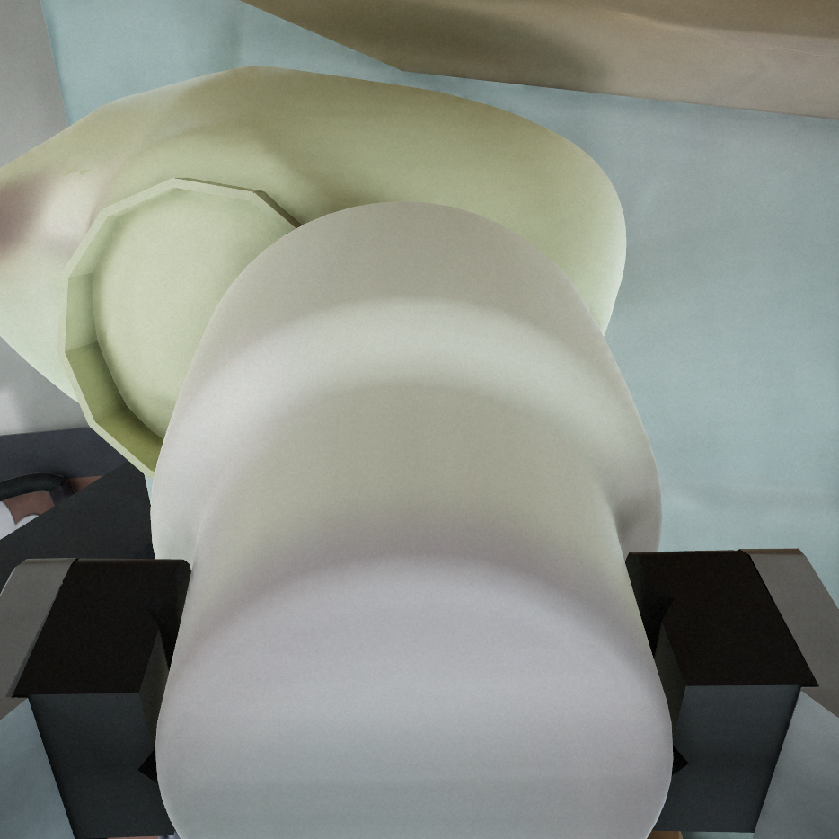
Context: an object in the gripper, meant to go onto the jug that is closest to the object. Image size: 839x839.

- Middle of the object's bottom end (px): (400, 400)
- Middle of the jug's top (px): (198, 343)
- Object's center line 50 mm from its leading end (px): (408, 634)
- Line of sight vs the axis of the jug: 28 deg
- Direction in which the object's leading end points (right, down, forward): [0.01, -0.42, 0.91]
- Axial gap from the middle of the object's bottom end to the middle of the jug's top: 8 mm
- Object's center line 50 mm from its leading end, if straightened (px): (279, 539)
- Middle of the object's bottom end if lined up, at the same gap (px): (173, 354)
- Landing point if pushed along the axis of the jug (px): (412, 386)

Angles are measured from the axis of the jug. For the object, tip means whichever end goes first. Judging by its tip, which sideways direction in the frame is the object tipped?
Left

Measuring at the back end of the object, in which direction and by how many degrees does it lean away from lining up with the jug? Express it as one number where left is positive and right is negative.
-13°

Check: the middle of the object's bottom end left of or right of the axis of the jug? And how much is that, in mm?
Right, 35 mm

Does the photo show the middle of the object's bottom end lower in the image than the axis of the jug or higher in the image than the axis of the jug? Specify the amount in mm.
Lower, 5 mm

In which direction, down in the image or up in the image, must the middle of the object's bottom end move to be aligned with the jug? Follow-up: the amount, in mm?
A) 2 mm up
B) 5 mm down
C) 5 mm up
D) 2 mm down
C

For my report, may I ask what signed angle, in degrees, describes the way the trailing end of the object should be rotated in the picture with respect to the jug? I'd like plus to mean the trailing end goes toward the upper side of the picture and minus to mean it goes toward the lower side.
+10°
